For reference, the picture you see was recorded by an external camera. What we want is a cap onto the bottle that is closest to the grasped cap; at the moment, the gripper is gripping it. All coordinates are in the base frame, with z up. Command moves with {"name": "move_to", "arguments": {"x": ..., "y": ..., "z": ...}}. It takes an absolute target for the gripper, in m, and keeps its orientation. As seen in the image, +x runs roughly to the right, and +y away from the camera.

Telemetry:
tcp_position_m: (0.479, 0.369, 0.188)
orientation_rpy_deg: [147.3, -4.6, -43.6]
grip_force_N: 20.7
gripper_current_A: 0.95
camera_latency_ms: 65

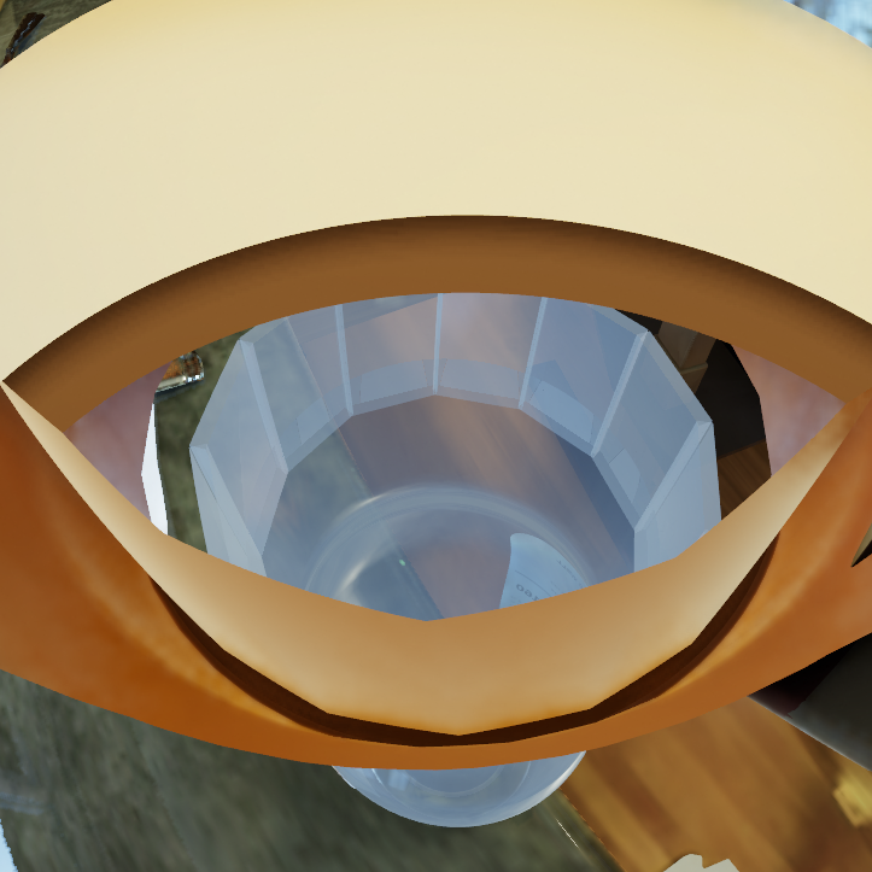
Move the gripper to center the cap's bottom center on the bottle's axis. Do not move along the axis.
{"name": "move_to", "arguments": {"x": 0.480, "y": 0.370, "z": 0.188}}
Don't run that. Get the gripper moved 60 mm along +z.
{"name": "move_to", "arguments": {"x": 0.479, "y": 0.369, "z": 0.248}}
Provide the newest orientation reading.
[147.3, -4.6, -43.6]
